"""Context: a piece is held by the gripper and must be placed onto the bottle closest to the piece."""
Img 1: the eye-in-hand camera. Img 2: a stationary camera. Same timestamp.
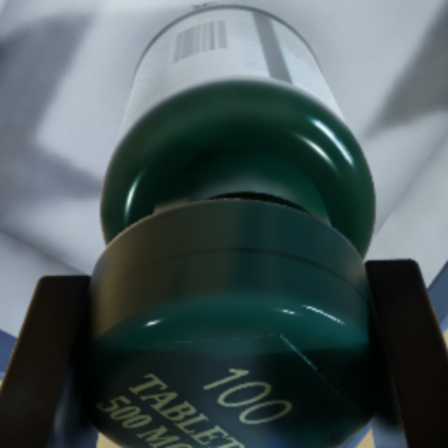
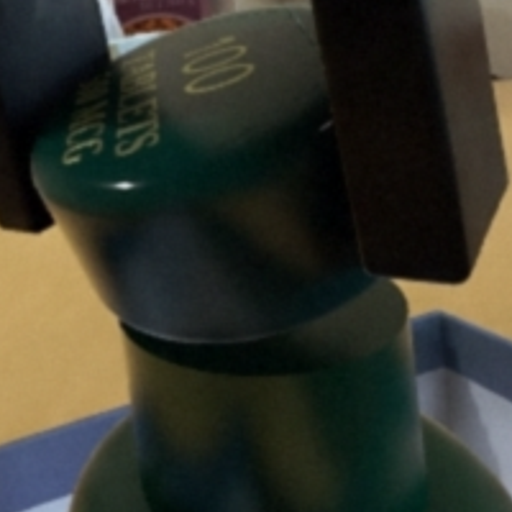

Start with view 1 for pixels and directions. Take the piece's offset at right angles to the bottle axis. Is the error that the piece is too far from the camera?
No
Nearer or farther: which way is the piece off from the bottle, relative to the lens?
Nearer
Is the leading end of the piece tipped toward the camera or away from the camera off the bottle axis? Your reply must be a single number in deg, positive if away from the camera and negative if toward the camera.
-23
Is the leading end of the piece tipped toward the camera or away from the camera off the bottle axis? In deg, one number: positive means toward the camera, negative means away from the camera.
23
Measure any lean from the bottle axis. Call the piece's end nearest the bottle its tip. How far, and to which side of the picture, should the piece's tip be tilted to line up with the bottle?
2° to the left
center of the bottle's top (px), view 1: (244, 284)
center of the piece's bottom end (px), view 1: (228, 291)
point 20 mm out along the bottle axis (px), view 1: (250, 358)
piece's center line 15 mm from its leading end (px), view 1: (231, 384)
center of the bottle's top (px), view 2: (254, 298)
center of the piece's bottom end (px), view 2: (241, 209)
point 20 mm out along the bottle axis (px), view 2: (232, 123)
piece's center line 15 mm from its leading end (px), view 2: (198, 103)
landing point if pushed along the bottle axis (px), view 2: (250, 281)
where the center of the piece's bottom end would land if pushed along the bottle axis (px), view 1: (227, 262)
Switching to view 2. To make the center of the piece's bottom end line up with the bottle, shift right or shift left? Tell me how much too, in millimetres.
right, 0.2 mm
